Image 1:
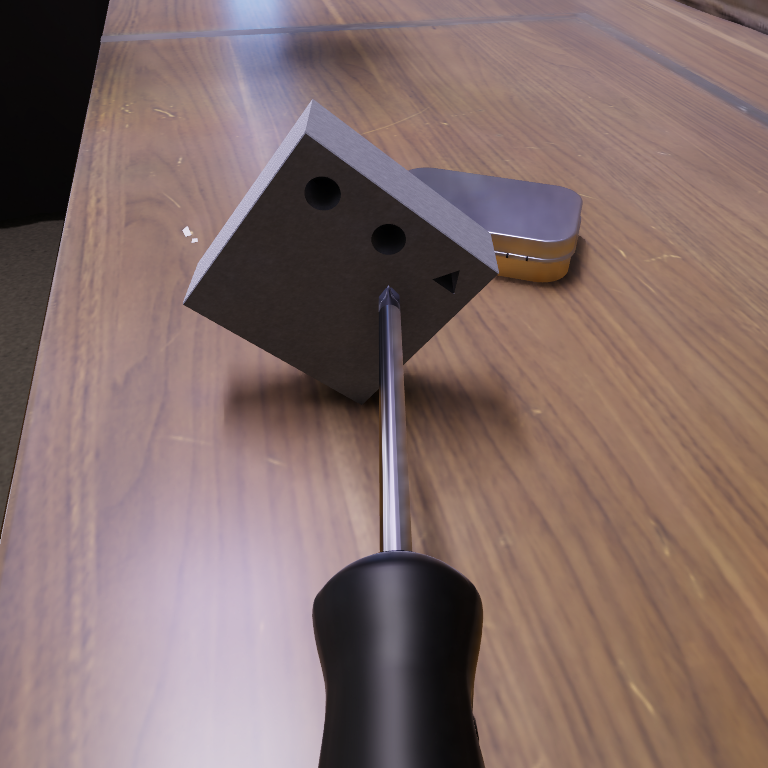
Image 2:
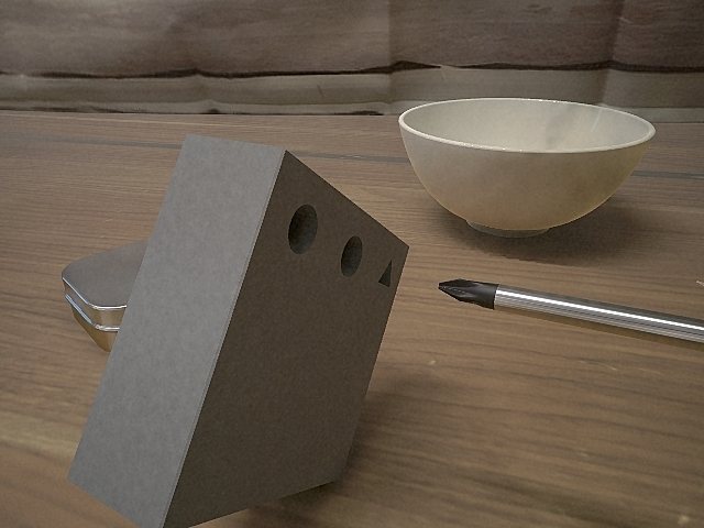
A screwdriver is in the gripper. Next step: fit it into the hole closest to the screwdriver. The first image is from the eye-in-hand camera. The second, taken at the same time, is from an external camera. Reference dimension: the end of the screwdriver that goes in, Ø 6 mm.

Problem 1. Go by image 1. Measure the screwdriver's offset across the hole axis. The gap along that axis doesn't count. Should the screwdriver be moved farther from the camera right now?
No
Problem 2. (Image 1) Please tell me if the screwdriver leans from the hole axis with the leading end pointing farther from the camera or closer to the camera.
Farther
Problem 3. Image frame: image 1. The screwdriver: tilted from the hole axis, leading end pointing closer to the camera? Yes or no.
No
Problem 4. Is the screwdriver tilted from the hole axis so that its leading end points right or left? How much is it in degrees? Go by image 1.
0.6 deg left
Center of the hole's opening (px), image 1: (388, 239)
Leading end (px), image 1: (388, 288)
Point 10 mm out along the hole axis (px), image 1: (388, 256)
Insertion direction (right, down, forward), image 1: [0.00, -0.66, 0.75]
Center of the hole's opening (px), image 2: (351, 256)
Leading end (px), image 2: (439, 286)
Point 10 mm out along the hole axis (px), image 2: (386, 265)
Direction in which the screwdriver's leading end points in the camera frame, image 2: [-0.86, -0.16, 0.48]
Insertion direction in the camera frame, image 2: [-0.86, -0.22, 0.46]
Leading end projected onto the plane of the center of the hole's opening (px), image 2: (352, 264)
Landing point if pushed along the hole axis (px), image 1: (388, 245)
